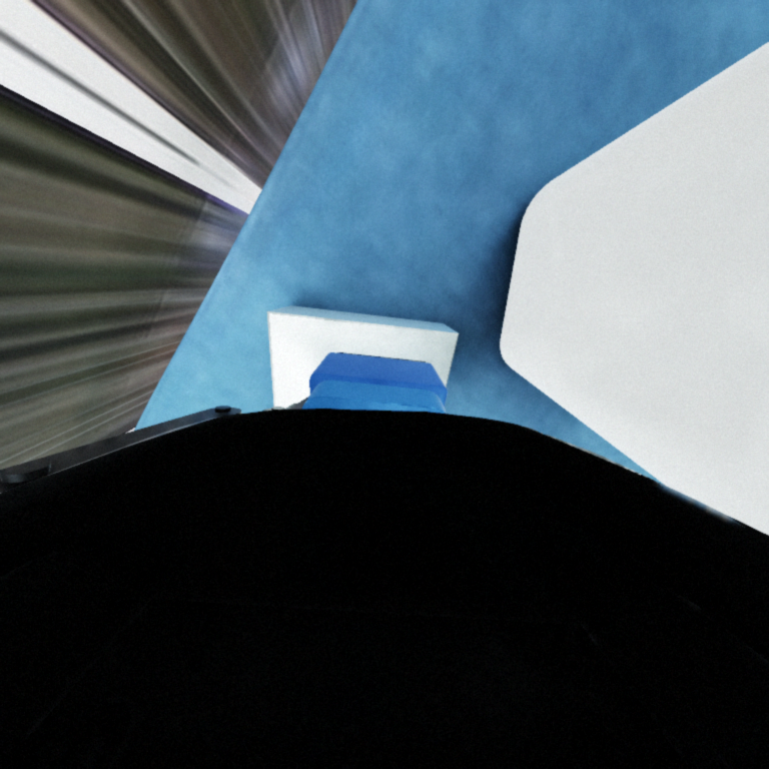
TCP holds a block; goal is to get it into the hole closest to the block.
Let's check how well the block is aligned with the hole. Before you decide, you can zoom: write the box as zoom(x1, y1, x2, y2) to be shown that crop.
zoom(280, 250, 500, 470)
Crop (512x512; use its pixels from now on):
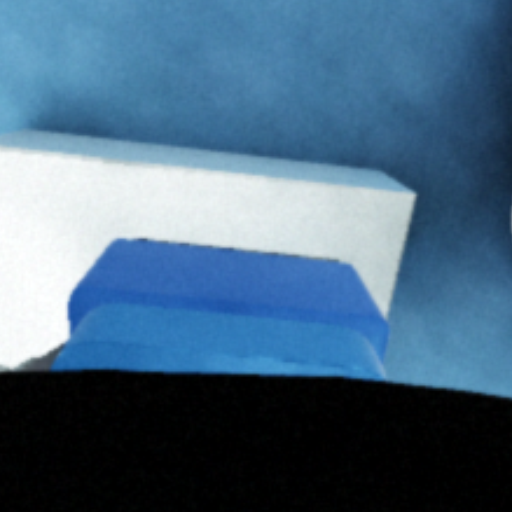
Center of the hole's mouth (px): (231, 352)
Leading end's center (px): (222, 361)
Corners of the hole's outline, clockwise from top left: (125, 236), (358, 261), (319, 450), (119, 433)
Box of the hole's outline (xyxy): [119, 236, 358, 450]
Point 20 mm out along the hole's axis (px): (231, 386)
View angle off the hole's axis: 27°
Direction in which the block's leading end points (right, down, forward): [0.00, -0.39, 0.92]
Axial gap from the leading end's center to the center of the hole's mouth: 15.0 mm
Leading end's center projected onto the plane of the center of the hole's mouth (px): (223, 338)
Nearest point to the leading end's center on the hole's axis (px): (231, 377)

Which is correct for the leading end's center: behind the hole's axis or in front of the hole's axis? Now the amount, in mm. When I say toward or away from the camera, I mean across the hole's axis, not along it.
5.1 mm in front

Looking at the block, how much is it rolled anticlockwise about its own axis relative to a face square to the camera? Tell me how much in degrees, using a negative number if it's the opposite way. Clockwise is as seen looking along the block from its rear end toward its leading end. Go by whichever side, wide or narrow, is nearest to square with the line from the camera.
-2

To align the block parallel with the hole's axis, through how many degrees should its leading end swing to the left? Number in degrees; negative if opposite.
1

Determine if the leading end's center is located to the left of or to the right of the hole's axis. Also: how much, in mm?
2.5 mm left

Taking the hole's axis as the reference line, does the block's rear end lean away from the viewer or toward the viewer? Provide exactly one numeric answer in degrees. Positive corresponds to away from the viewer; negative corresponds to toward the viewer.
0
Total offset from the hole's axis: 5.6 mm
